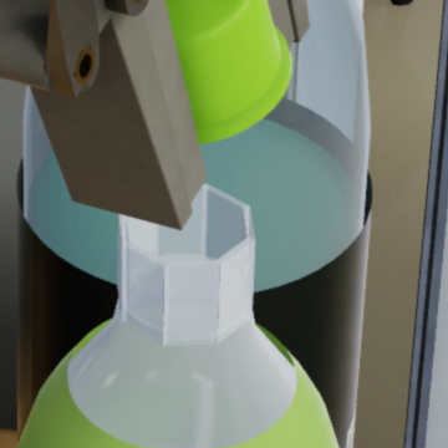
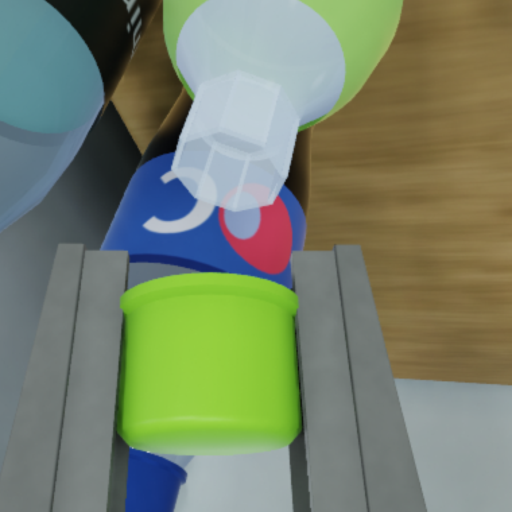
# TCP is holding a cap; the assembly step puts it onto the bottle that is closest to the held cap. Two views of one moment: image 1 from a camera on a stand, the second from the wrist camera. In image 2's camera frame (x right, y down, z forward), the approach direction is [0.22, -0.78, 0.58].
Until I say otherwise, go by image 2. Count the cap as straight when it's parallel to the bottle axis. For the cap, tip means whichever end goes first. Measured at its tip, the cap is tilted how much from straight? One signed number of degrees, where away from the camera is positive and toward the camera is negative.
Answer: -7°
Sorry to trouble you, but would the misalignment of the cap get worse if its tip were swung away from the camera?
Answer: No
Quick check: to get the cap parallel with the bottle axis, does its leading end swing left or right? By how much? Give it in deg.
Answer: Right, 15 degrees
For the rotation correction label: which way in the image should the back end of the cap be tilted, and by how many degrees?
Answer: Left, 15°
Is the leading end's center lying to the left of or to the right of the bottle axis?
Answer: Right
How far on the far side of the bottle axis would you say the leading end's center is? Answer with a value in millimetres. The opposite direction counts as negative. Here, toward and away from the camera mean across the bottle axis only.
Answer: -5
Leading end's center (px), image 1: [202, 79]
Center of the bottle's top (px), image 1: [186, 224]
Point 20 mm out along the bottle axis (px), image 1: [189, 139]
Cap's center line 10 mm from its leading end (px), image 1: [190, 40]
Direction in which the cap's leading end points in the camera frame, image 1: [0.23, 0.67, 0.71]
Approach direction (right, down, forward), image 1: [-0.02, 0.78, 0.63]
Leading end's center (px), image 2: [209, 310]
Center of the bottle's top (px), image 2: [227, 172]
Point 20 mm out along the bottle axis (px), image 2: [206, 241]
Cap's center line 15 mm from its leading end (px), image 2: [209, 394]
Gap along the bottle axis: 38 mm
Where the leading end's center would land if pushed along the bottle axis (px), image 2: [250, 162]
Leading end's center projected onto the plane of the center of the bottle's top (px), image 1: [196, 245]
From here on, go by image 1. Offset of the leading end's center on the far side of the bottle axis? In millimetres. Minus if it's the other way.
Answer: -6
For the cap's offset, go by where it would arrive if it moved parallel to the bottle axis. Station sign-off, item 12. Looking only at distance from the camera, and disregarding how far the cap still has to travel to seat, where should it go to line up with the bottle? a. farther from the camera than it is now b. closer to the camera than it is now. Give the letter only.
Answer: a
